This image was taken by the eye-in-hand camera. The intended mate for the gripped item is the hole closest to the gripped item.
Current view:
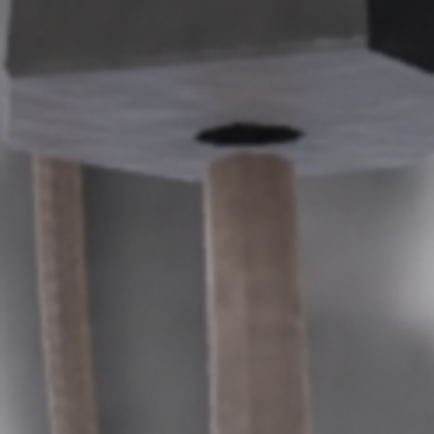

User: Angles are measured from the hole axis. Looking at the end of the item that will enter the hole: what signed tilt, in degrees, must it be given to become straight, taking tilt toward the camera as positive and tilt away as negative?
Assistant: 7°
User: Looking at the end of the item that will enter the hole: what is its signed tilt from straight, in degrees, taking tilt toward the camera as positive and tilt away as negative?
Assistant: -7°
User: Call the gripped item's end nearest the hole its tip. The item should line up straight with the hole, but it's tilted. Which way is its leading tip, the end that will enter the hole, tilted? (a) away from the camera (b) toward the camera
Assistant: a
